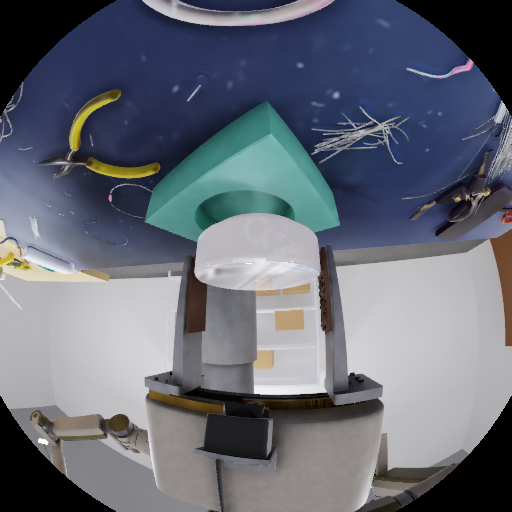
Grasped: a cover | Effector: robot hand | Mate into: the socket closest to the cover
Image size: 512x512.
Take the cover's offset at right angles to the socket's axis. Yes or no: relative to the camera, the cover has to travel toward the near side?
No
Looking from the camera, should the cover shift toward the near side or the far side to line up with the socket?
Far side
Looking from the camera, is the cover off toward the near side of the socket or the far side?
Near side
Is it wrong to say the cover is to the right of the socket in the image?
No
